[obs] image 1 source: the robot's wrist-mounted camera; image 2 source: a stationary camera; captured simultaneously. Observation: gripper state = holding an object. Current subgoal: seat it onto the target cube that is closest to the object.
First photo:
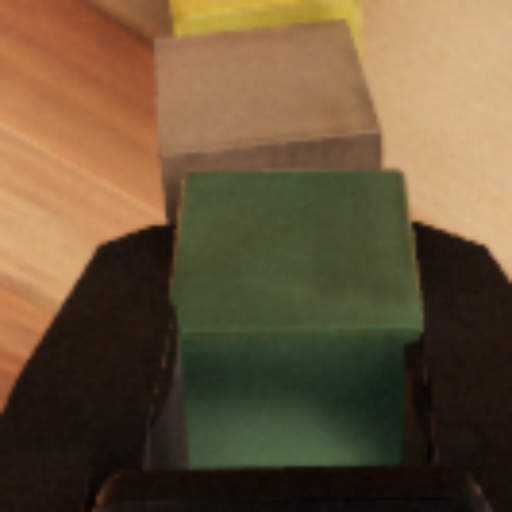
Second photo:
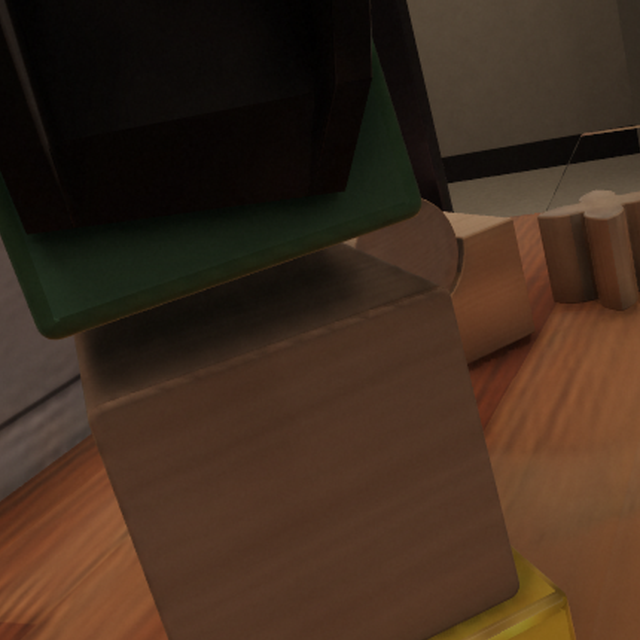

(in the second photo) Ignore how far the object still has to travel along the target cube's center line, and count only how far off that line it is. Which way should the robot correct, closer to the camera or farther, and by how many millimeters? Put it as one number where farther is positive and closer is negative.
+2 mm
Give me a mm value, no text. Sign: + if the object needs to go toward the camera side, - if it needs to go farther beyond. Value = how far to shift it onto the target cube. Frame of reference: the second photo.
-2
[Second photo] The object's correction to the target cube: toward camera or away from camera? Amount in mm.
Away from camera, 2 mm.
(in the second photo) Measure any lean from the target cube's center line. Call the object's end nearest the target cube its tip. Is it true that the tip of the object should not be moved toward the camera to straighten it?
Yes
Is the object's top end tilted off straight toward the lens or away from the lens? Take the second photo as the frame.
Away from the lens, 7 degrees.
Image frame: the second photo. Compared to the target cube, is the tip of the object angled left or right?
Right.
